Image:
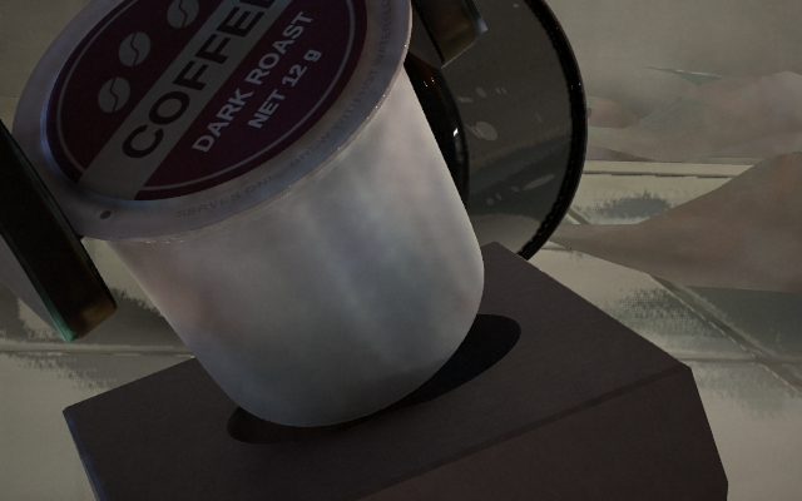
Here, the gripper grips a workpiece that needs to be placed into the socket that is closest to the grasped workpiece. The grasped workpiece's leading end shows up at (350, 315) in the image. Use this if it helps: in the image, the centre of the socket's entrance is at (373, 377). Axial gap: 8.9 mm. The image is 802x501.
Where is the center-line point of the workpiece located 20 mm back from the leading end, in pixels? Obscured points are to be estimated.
(290, 213)
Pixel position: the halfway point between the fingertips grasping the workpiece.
(257, 175)
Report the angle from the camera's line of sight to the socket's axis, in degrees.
75
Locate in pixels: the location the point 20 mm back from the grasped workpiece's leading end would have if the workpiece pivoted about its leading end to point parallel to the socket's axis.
(298, 170)
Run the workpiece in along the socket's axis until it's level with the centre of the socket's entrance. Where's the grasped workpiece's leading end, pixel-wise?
(373, 379)
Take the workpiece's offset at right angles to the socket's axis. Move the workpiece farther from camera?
Yes
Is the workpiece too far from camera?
No
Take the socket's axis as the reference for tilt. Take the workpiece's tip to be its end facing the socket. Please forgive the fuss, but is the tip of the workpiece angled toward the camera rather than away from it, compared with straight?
No
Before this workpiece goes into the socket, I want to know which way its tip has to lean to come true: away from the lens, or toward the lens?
Toward the lens
